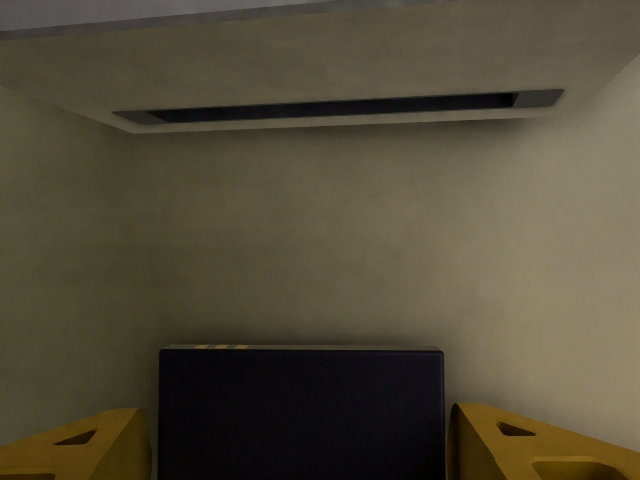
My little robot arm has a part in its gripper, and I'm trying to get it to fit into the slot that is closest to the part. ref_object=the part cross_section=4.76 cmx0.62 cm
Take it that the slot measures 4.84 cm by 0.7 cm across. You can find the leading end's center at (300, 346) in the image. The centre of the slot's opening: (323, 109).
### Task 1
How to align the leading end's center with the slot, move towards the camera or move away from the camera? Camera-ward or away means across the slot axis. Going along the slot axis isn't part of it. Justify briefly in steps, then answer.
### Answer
Leading end at (300, 346), slot at (323, 109)
Gap along the axis ≈ 35.4 mm
Pushed straight in, it lands at (302, 139)
Its miss has a component of 29.8 px away from the camera
Scale that way ≈ 1.42 px/mm
Offset = 29.8 / 1.42 = 21.0 mm
So: towards
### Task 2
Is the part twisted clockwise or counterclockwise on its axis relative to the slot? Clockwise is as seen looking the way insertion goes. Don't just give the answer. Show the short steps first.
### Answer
Across its leading end, its midline runs from (163, 345) to (441, 347)
Matched to the slot, that would run from (172, 342) to (443, 350)
So it's rolled about 9° clockwise
So: clockwise
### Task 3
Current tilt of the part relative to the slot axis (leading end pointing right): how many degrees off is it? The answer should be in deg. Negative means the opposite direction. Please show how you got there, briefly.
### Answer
Leading end at (300, 346)
20 mm back along its center line: (300, 466)
If it were straight, that would be at (299, 464)
The difference has a component of 1.1 px right
At about 5.9 px/mm, that's 1.1 / 5.9 = 0.2 mm
Its tail end leans asin(0.2 / 20) = 1° that way, so its leading end points left
So: -1
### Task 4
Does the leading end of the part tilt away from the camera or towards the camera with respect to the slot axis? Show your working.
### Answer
Leading end at (300, 346)
20 mm back along its center line: (300, 466)
If it were straight, that would be at (299, 464)
The difference has a component of 2.0 px towards the camera
At about 2.42 px/mm, that's 2.0 / 2.42 = 0.8 mm
Its tail end leans asin(0.8 / 20) = 2° that way, so its leading end points away from the camera
So: away
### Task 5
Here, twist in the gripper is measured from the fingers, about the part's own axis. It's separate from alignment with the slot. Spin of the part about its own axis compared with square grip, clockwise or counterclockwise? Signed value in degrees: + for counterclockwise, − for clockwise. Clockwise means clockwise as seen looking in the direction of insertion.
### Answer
5
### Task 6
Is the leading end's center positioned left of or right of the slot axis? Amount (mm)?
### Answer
left, 3.2 mm
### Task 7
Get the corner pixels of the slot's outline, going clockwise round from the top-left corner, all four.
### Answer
(143, 111), (520, 92), (512, 107), (168, 122)
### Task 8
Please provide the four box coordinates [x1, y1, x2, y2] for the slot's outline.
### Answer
[143, 92, 520, 122]
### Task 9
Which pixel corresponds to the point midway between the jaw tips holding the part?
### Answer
(299, 423)
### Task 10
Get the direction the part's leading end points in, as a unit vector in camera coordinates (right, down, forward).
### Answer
[0.00, -1.00, 0.05]
